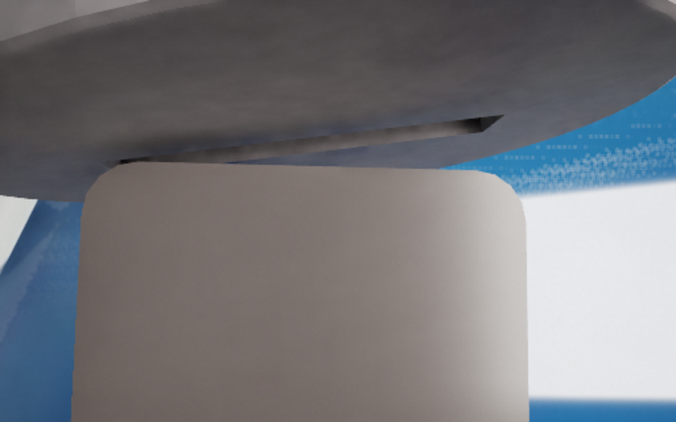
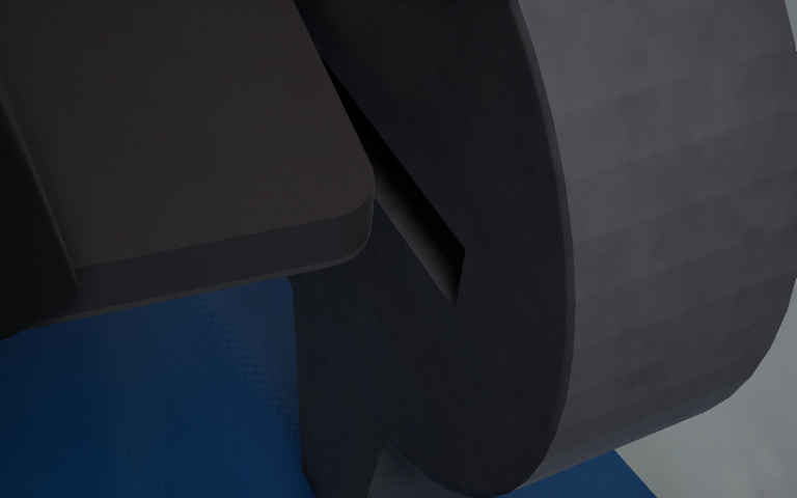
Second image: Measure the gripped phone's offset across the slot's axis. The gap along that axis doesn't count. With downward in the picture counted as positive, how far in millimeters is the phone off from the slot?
-11.3 mm
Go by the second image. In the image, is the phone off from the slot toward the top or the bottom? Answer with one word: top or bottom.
top
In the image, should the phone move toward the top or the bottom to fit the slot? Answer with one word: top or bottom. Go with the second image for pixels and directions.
bottom
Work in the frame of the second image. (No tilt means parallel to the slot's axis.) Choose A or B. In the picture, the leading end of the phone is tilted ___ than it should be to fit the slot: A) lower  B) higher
A
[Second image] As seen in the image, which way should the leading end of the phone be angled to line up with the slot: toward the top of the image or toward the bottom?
top
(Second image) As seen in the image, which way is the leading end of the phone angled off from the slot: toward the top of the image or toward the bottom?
bottom
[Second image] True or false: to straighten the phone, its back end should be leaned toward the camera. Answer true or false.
true
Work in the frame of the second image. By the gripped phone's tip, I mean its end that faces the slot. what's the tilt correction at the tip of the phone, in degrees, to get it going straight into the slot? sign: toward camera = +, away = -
-7°
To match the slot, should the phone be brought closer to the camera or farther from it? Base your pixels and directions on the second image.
Farther
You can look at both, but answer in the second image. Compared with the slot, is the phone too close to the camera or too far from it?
Too close
